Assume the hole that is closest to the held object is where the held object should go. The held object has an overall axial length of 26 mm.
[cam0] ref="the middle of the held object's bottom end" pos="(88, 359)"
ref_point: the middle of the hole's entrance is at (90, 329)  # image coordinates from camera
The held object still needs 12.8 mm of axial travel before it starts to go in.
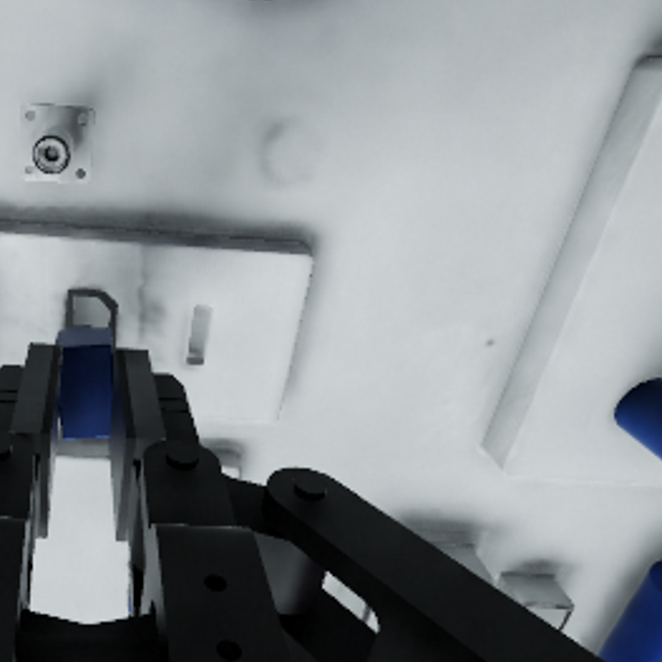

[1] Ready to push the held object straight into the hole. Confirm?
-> Not yet. Tilt the held object's rear end 9.2 deg further from the camera, pivoting on its leading end. Shift the held object 2 mm nearer to the camera. Then push it straight in.
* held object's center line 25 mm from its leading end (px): (86, 392)
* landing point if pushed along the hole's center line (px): (90, 338)
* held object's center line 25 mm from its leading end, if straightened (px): (84, 409)
